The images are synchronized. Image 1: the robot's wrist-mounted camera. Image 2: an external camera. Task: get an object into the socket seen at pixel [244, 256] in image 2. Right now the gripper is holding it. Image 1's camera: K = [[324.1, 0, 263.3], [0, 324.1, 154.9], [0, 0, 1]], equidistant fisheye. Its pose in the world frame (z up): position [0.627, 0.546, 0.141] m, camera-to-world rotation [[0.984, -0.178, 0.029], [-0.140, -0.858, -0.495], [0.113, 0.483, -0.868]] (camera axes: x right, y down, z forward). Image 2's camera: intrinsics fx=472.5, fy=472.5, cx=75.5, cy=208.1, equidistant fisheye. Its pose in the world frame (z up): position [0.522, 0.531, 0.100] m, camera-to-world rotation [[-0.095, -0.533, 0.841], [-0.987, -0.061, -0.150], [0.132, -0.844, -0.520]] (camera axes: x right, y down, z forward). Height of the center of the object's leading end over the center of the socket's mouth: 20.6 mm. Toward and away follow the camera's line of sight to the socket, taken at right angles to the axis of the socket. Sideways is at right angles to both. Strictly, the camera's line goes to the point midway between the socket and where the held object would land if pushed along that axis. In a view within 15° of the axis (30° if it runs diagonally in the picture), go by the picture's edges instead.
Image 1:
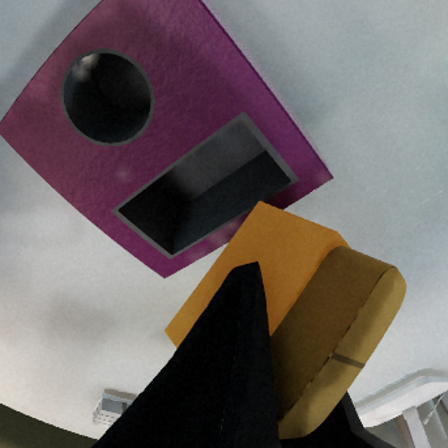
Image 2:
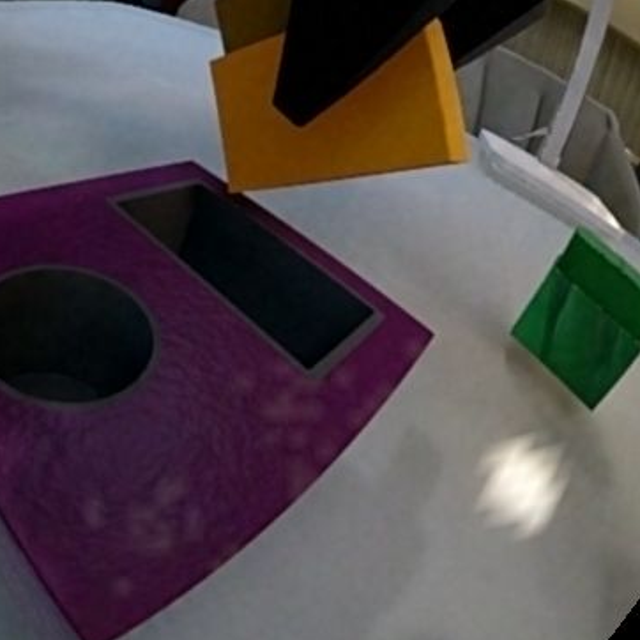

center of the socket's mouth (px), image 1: (200,197)
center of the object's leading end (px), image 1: (236,282)
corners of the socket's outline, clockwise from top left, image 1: (117,210), (240,118), (291,181), (172,255)
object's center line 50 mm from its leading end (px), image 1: (331,350)
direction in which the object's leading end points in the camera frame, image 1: [-0.62, -0.14, 0.77]
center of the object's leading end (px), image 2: (351,177)
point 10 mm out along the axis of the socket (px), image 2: (258,222)
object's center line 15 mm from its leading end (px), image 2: (342,121)
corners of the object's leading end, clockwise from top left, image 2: (227,193), (451,162), (469,162), (283,187)
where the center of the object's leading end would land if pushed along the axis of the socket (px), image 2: (323,242)
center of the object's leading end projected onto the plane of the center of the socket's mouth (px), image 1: (233,246)
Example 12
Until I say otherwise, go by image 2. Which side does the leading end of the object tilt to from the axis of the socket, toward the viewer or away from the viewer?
toward
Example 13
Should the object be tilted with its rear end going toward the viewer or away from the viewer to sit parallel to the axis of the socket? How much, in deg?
toward, 21°
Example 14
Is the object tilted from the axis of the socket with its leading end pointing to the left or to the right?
right
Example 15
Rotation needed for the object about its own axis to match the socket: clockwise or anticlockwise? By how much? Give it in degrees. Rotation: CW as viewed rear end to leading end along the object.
clockwise, 1°
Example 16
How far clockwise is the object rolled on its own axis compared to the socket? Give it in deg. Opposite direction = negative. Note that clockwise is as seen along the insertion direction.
-1
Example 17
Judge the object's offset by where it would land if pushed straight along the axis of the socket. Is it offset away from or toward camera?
Away
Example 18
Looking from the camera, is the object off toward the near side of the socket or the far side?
Far side
